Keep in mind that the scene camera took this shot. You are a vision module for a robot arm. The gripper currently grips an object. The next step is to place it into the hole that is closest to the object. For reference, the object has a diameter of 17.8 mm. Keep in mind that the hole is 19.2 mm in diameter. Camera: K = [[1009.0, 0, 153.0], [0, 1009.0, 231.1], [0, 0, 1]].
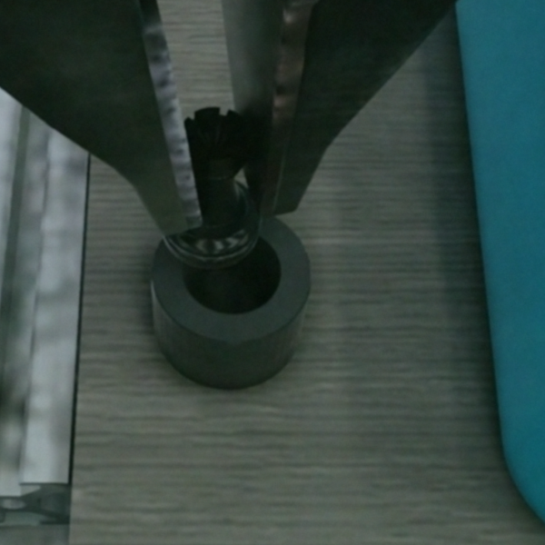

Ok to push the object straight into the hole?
No. Tilt the object's back end 2° towards the camera, pivoting on its leading end. Move the object 4 mm right and 2 mm away from the camera. Then push it straight in.
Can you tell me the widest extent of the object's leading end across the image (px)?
97
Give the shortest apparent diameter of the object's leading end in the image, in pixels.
79
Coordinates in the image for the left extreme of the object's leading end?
(161, 226)
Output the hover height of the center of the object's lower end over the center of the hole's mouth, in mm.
17
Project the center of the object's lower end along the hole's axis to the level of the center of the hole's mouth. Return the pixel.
(208, 275)
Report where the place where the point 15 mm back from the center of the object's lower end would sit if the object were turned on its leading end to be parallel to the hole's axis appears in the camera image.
(211, 182)
